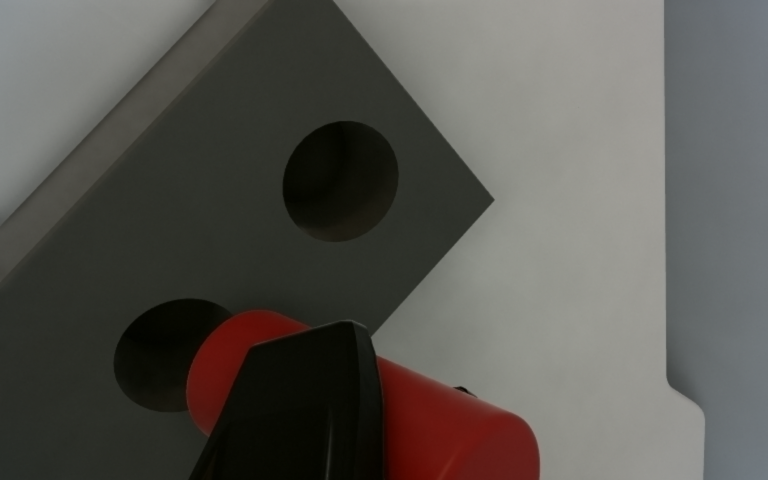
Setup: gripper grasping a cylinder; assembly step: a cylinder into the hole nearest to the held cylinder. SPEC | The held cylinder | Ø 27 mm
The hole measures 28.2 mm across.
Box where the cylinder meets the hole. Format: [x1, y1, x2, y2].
[80, 20, 540, 480]
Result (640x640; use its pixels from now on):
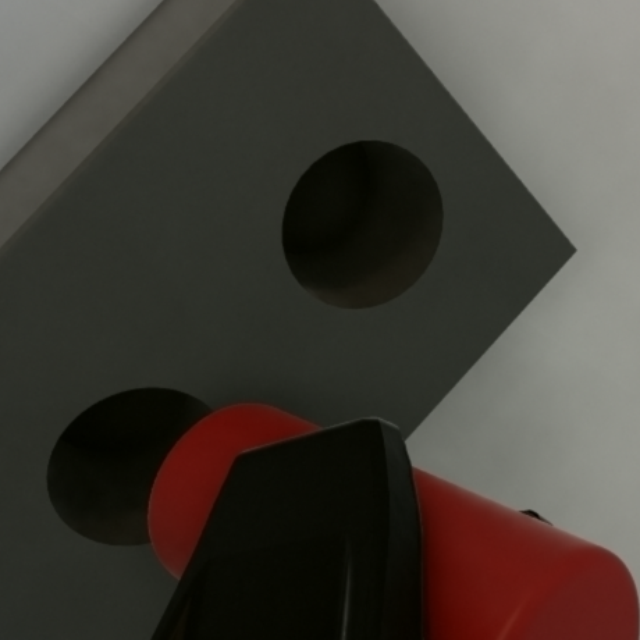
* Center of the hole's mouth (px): (143, 468)
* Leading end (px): (231, 492)
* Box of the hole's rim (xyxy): [47, 387, 231, 546]
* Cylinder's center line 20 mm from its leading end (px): (316, 541)
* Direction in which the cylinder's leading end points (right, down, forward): [-0.70, -0.17, 0.70]
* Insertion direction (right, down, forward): [-0.43, -0.33, 0.84]
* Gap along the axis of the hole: 1.81 cm
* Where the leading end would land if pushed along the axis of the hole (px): (203, 434)

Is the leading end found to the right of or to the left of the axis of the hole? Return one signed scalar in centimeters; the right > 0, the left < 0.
1.04

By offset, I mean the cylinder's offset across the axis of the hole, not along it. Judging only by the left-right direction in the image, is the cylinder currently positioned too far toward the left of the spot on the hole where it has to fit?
No

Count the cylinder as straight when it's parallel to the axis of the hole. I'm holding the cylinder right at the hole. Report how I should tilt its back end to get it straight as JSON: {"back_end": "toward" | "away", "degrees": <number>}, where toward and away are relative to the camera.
{"back_end": "away", "degrees": 2}

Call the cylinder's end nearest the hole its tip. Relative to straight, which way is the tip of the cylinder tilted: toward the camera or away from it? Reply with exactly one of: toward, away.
away

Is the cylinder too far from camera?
No
